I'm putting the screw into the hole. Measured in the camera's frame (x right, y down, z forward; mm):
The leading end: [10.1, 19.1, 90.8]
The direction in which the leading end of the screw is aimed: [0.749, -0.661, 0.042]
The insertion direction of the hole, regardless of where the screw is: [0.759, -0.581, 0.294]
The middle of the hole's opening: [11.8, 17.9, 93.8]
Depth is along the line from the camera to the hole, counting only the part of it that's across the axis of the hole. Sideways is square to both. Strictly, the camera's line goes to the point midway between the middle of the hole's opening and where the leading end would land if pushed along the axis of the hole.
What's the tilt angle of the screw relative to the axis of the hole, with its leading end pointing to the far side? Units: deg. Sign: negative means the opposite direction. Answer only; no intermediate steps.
-15.2
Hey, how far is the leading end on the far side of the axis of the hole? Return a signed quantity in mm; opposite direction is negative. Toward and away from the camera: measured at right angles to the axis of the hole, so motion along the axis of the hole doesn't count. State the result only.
-2.3
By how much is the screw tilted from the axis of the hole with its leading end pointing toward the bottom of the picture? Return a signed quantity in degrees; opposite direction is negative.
-0.5
